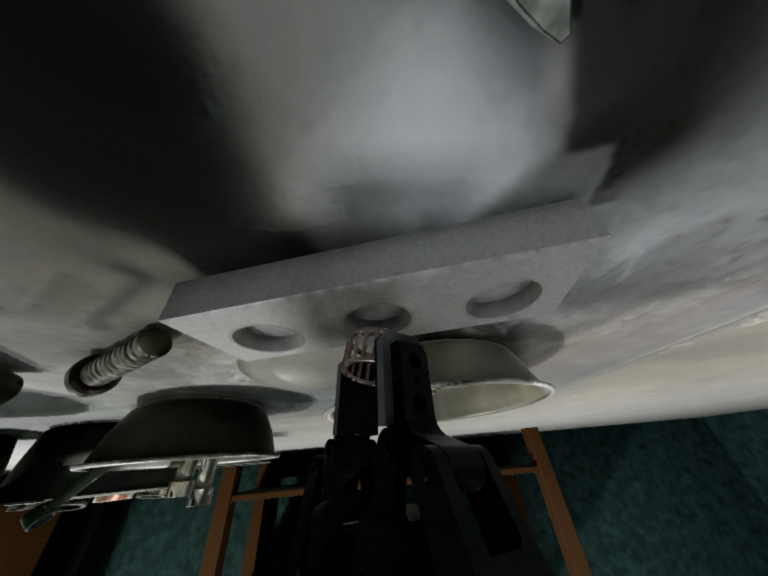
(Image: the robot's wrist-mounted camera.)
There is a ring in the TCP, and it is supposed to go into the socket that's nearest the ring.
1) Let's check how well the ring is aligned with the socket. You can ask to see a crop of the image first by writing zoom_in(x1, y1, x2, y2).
zoom_in(290, 270, 430, 410)
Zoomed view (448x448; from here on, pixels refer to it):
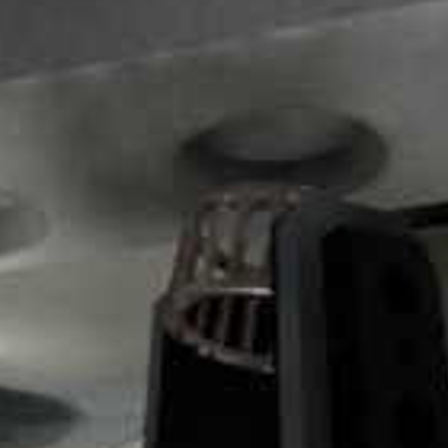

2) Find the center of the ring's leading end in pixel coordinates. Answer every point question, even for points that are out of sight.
[283, 233]

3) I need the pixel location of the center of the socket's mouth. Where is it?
[281, 165]

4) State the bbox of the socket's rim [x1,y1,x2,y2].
[172, 110, 389, 210]

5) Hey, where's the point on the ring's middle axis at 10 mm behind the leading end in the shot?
[275, 289]

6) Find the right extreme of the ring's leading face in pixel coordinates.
[382, 242]

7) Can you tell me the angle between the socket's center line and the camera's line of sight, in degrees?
63

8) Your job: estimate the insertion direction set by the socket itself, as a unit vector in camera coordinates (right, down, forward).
[-0.08, -0.82, 0.56]

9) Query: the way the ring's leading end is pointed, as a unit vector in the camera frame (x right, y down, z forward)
[0.12, -0.76, 0.64]

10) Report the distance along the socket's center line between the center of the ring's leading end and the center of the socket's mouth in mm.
12 mm

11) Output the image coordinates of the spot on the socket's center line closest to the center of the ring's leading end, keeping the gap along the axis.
[286, 228]

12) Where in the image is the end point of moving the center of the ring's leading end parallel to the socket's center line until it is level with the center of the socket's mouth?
[279, 171]

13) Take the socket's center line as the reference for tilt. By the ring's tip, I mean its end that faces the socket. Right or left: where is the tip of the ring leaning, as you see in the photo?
right

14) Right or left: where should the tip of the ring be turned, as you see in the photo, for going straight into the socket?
left

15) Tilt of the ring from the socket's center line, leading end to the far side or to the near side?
Far side

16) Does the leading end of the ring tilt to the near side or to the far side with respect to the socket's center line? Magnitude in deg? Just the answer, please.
6° to the far side
